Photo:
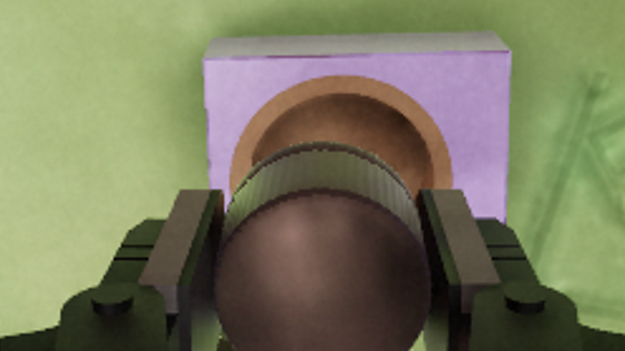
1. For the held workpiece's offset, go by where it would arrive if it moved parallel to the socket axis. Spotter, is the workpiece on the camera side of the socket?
Yes
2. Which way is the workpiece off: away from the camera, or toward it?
toward
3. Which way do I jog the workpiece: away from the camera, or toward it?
away
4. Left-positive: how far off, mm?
4 mm
